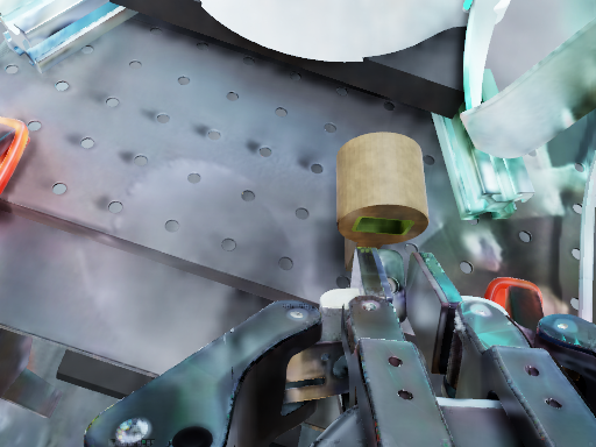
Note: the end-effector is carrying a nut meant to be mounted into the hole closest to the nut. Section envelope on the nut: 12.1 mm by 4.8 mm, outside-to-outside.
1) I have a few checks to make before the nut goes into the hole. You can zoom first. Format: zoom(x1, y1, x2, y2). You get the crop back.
zoom(320, 180, 440, 300)
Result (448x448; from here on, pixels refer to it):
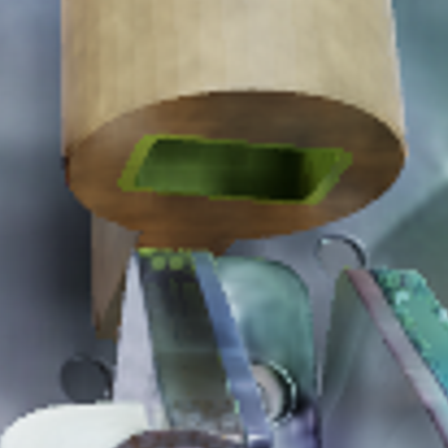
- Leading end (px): (239, 263)
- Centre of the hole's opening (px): (233, 171)
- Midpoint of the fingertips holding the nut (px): (259, 359)
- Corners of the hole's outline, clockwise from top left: (156, 137), (342, 154), (306, 202), (128, 187)
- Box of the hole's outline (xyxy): [128, 137, 342, 202]
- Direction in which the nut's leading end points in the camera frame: [0.00, -0.93, 0.37]
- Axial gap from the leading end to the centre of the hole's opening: 8.5 mm
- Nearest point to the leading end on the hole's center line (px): (238, 253)
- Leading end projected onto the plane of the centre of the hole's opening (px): (234, 182)

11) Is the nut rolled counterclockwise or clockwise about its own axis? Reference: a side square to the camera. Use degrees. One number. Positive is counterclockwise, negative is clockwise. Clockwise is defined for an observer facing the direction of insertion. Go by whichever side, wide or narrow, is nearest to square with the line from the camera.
-20.6

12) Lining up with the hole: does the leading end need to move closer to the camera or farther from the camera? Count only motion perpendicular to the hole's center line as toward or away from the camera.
Closer

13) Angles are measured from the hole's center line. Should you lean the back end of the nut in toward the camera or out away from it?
toward

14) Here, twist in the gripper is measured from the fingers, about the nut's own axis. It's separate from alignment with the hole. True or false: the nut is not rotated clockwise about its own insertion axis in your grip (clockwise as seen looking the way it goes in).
False

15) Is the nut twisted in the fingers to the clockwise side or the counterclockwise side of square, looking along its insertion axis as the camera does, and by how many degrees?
the clockwise side, 8.9 degrees
